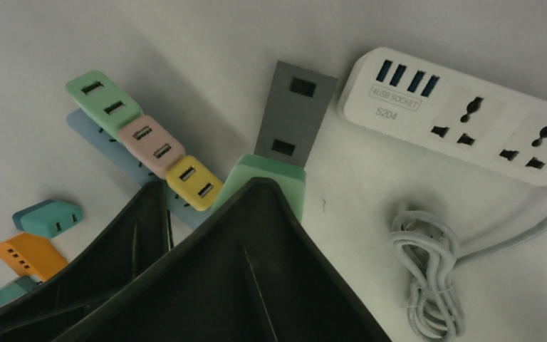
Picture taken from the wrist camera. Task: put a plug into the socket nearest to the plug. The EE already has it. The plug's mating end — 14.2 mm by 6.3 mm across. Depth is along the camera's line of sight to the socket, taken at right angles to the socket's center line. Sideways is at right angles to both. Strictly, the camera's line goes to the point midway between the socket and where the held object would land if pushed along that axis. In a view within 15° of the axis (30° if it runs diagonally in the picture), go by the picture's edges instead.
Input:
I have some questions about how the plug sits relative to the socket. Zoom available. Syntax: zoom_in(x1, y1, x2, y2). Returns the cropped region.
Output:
zoom_in(230, 110, 330, 210)
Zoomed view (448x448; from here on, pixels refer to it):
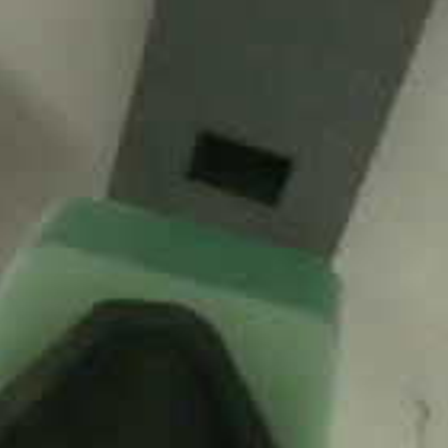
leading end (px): (205, 233)
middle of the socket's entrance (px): (237, 168)
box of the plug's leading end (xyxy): [159, 208, 253, 258]
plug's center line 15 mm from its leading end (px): (186, 291)
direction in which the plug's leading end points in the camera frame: [0.19, -0.59, 0.79]
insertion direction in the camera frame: [0.15, -0.37, 0.92]
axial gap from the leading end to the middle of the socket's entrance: 18 mm
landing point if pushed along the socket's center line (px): (220, 200)
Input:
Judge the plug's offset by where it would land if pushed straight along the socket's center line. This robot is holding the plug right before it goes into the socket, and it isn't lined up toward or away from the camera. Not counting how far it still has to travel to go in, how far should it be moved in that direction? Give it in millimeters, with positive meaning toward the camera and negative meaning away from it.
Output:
+6 mm
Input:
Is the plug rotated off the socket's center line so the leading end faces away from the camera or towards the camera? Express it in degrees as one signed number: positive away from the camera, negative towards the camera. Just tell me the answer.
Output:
-14
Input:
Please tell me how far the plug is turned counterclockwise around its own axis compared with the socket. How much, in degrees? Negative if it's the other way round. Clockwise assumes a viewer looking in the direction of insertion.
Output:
3
